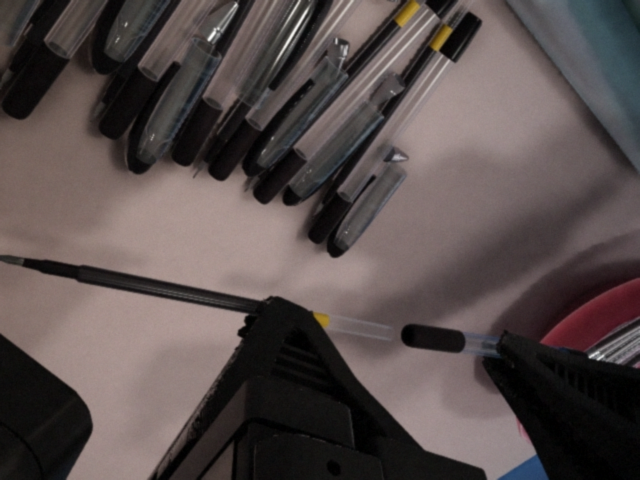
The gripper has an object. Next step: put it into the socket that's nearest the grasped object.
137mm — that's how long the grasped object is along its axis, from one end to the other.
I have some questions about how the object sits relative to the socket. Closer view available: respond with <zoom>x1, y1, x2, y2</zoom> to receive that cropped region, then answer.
<zoom>300, 270, 430, 400</zoom>
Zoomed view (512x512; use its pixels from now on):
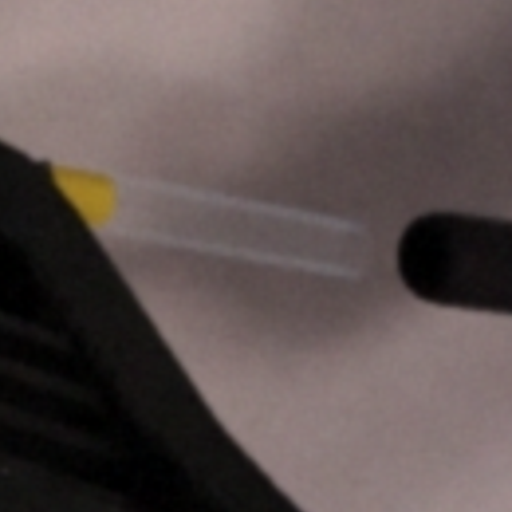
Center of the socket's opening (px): (425, 255)
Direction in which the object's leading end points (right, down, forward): [0.81, 0.24, 0.54]
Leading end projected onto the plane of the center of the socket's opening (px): (422, 262)

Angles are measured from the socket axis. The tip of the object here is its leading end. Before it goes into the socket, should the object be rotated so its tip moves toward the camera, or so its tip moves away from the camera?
It should be rotated so its tip moves toward the camera.

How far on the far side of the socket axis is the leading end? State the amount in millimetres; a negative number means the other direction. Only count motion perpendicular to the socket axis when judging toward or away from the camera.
0.3
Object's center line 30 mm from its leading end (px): (108, 202)
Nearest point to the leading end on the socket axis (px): (357, 243)

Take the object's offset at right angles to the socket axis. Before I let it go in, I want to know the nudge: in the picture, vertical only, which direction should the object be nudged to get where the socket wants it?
Up
